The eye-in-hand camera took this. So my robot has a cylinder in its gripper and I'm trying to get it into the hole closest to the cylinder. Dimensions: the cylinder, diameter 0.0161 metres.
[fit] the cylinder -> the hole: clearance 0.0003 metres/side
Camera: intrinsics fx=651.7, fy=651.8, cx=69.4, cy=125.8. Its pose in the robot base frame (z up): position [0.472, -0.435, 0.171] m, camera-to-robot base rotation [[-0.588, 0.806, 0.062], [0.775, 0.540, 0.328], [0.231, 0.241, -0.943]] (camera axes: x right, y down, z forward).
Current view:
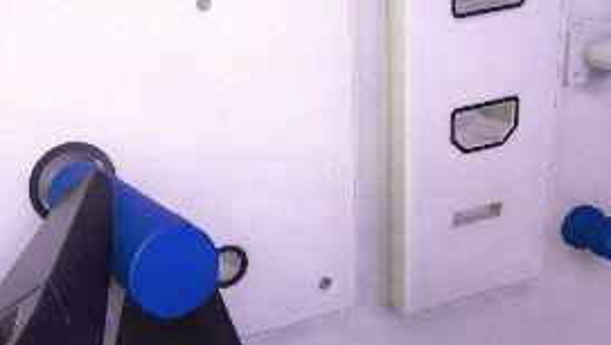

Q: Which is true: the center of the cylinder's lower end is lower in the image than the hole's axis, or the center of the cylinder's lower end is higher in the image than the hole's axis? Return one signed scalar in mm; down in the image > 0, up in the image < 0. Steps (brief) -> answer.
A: Leading end at [80, 194], hole at [73, 185]
Gap along the axis ≈ 6.0 mm
Pushed straight in, it lands at [74, 186]
Its miss has a component of 0.6 px down in the image
Scale that way ≈ 3.93 px/mm
Offset = 0.6 / 3.93 = 0.2 mm
Answer: +0.2
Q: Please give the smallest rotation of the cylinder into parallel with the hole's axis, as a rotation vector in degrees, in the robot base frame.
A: [1, 6, 0]
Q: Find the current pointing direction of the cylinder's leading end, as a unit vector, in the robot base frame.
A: [0.11, -0.01, -0.99]
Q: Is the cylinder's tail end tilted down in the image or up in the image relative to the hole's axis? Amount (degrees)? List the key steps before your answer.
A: Leading end at [80, 194]
30 mm back along its center line: [130, 235]
If it were straight, that would be at [119, 248]
The difference has a component of 11.6 px up in the image
At about 4.89 px/mm, that's 11.6 / 4.89 = 2.4 mm
Its tail end leans asin(2.4 / 30) = 5° that way, so its leading end points down in the image
Answer: up, 5°
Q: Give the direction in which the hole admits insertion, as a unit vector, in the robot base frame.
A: [0.00, 0.00, -1.00]
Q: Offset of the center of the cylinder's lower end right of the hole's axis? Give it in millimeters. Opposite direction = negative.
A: +0.2
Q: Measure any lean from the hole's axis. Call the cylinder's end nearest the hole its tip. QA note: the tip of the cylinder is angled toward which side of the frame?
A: Left
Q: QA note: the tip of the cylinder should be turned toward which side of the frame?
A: Right
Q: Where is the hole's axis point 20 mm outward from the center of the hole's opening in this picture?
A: [95, 216]
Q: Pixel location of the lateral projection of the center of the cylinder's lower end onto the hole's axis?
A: [79, 194]
